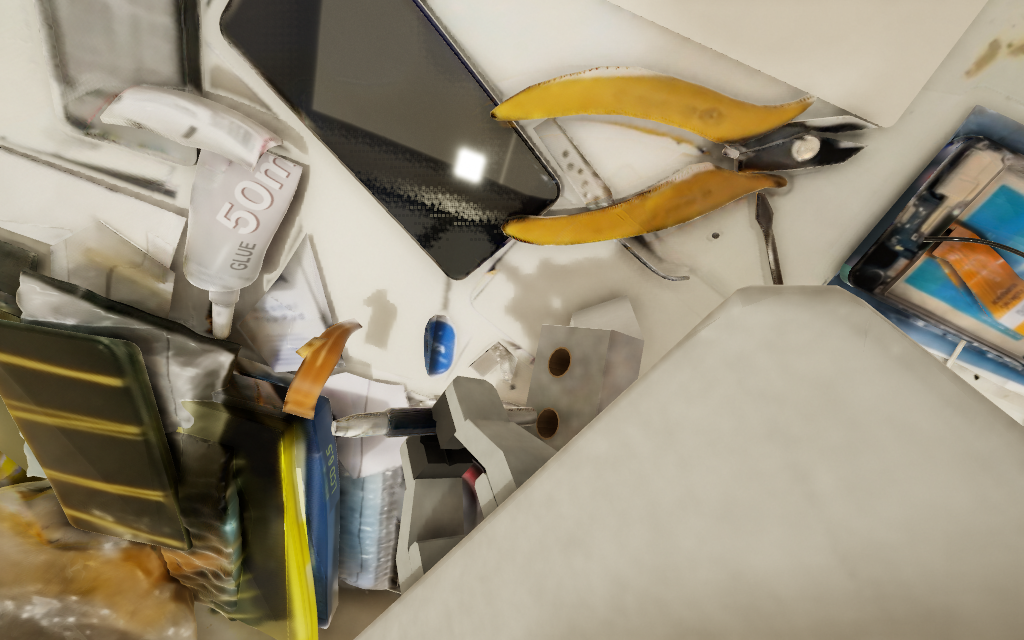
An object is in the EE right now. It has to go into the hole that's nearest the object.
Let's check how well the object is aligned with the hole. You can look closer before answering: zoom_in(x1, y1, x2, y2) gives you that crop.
zoom_in(490, 370, 590, 470)
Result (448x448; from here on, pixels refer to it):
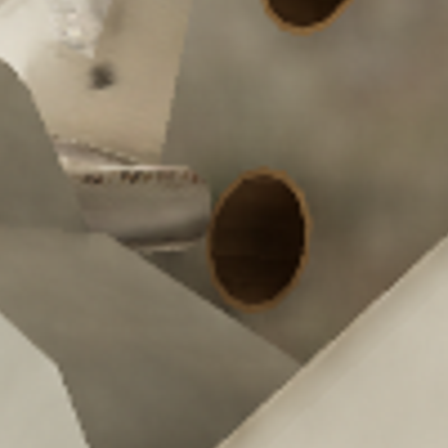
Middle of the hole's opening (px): [256, 239]
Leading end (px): [188, 207]
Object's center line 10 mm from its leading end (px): [115, 211]
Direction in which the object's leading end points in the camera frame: [0.70, 0.13, 0.70]
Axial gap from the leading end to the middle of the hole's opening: 9.3 mm
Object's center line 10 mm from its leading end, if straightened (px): [109, 198]
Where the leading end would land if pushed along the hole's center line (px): [257, 214]
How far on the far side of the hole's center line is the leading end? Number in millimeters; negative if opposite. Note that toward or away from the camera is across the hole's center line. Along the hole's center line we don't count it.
0.2
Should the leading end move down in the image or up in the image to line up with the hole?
Down
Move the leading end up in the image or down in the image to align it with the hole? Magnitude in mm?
2.3 mm down
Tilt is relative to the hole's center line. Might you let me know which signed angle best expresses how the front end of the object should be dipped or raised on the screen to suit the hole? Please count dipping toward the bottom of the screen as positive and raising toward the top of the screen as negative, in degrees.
+6°
